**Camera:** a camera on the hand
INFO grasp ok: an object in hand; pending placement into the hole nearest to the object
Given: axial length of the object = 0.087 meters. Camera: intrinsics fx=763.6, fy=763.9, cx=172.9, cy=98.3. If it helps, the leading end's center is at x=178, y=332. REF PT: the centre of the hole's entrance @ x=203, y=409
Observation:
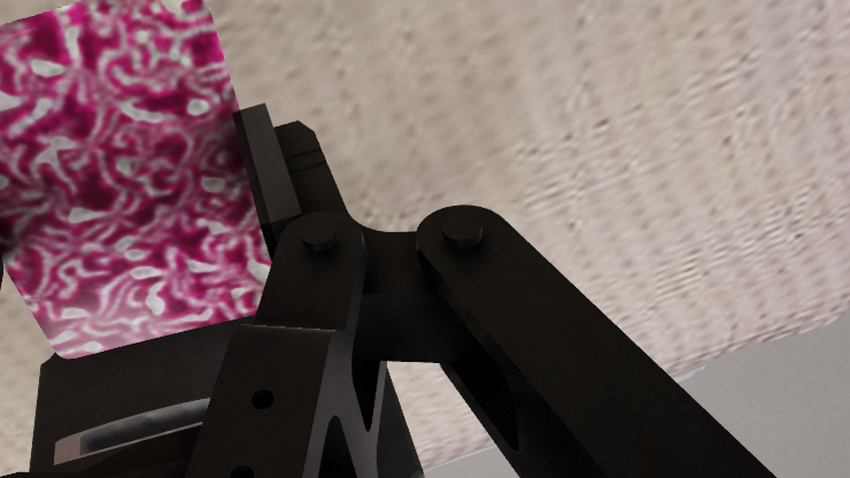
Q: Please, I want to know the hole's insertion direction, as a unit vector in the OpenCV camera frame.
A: [0.29, 0.79, 0.53]
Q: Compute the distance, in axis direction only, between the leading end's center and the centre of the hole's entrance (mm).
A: 22
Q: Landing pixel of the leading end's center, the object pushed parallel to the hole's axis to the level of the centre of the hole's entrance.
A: x=203, y=387
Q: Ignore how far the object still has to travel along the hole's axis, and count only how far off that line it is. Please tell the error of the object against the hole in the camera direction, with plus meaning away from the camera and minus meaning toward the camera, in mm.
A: +6 mm
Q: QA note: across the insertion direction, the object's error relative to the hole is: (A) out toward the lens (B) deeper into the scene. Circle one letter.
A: B
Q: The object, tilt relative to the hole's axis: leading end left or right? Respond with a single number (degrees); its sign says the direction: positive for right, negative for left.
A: -0.5
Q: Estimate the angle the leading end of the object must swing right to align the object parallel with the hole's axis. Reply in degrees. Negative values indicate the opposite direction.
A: 0.5
